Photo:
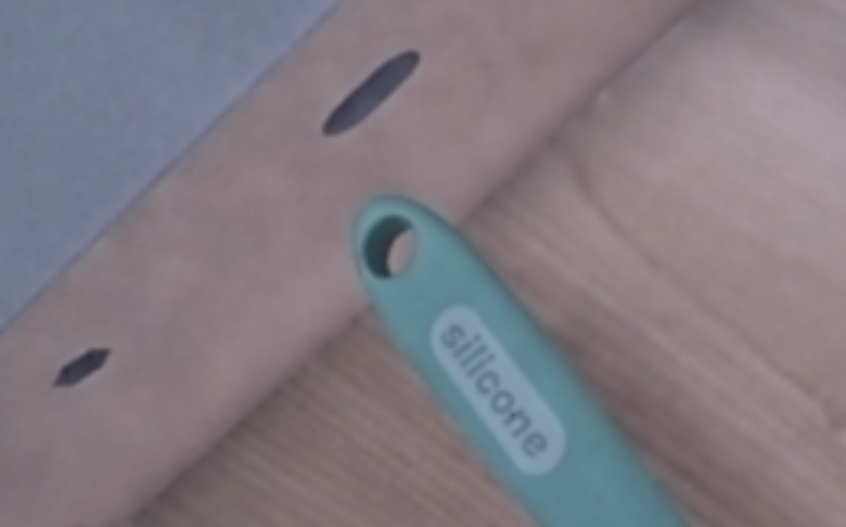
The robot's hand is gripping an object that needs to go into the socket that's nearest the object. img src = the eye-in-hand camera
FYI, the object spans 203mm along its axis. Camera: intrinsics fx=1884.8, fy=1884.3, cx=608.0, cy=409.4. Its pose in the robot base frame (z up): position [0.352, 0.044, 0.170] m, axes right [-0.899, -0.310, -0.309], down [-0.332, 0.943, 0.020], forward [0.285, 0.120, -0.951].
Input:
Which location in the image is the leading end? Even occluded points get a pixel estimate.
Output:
(368, 208)

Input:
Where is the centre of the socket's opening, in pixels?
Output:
(371, 93)

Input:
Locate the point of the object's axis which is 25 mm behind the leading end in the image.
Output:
(478, 350)

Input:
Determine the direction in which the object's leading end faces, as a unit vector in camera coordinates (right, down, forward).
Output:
[-0.57, -0.70, 0.43]

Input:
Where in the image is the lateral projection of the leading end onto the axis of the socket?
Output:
(434, 175)

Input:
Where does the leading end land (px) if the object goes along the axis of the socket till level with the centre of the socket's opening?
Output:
(304, 124)

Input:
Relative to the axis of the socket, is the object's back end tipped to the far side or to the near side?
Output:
near side

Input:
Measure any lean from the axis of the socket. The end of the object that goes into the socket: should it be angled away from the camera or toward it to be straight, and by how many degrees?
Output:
Toward the camera, 15°

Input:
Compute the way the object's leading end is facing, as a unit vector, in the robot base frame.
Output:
[0.87, -0.43, -0.25]

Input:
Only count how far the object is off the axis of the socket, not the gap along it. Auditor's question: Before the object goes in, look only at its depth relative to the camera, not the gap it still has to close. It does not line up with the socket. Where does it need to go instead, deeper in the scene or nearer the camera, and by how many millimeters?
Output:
Deeper in the scene, 5 mm

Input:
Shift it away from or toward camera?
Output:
Away

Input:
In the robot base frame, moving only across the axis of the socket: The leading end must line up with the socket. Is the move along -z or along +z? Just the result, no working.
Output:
-z

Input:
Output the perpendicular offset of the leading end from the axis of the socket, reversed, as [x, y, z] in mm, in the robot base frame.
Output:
[-3.8, -6.1, -7.3]

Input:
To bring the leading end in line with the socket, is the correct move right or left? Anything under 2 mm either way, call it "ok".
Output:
right
